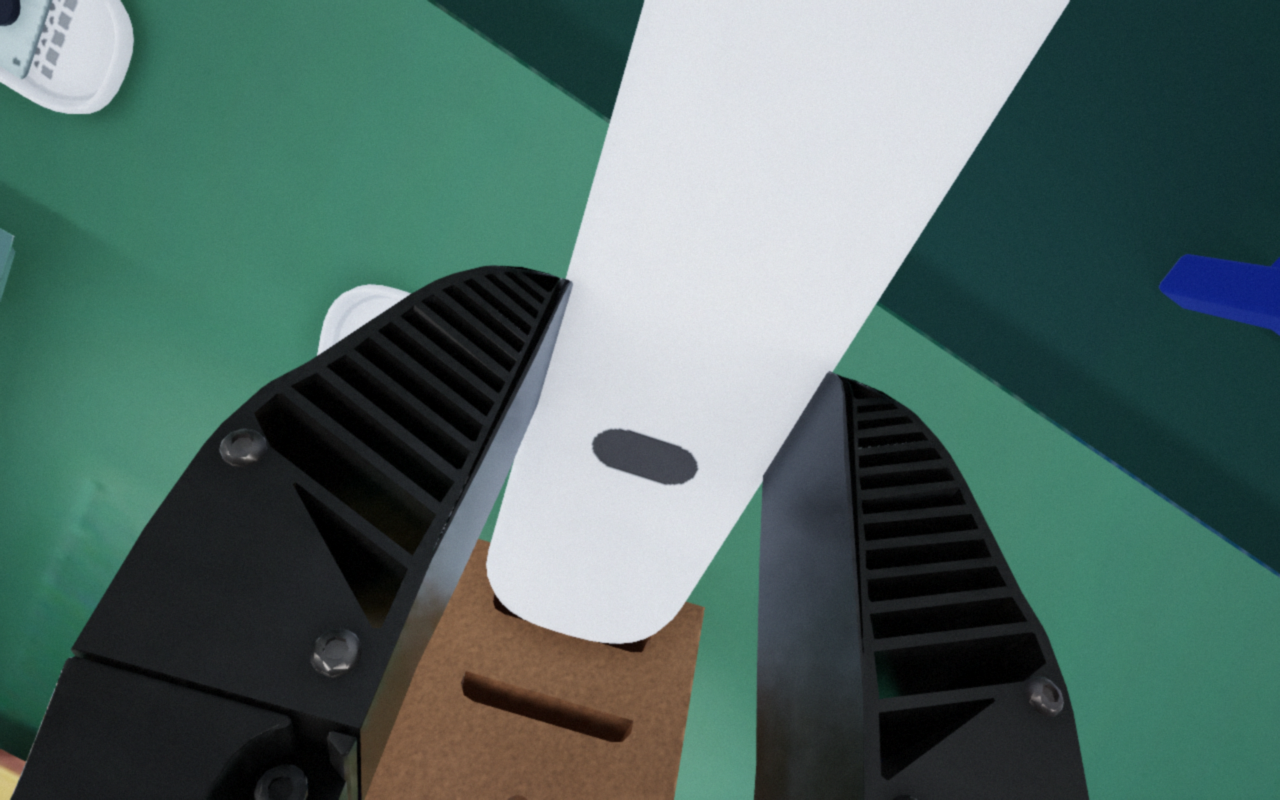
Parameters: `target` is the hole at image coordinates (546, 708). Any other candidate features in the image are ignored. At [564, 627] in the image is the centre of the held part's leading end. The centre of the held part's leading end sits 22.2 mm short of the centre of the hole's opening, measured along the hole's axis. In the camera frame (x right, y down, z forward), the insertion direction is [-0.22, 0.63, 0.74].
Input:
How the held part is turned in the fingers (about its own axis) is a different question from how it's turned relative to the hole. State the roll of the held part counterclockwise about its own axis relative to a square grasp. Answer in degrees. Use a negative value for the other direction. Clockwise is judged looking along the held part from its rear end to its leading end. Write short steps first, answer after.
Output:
Across its leading end, its midline runs from [517, 613] to [610, 640]
Square in the fingers, that would run from [517, 613] to [610, 641]
So it's rolled about 1° counterclockwise
So: 1
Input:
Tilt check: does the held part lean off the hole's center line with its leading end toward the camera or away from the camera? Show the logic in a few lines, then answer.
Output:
Leading end at [564, 627]
50 mm back along its center line: [631, 479]
If it were straight, that would be at [611, 496]
The difference has a component of 24.2 px away from the camera
At about 5.03 px/mm, that's 24.2 / 5.03 = 4.8 mm
Its rear end leans asin(4.8 / 50) = 6° that way, so its leading end points toward the camera
So: Toward
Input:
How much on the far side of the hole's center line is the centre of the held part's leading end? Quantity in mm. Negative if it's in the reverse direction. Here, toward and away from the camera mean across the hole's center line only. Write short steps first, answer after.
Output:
Leading end at [564, 627], hole at [546, 708]
Gap along the axis ≈ 22.2 mm
Pushed straight in, it lands at [549, 667]
Its miss has a component of 39.2 px away from the camera
Scale that way ≈ 4.45 px/mm
Offset = 39.2 / 4.45 = 8.8 mm
So: 8.8
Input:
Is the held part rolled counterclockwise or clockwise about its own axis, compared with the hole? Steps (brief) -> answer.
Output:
Across its leading end, its midline runs from [517, 613] to [610, 640]
Matched to the hole, that would run from [517, 612] to [610, 642]
So it's rolled about 2° counterclockwise
So: Counterclockwise
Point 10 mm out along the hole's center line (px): [552, 692]
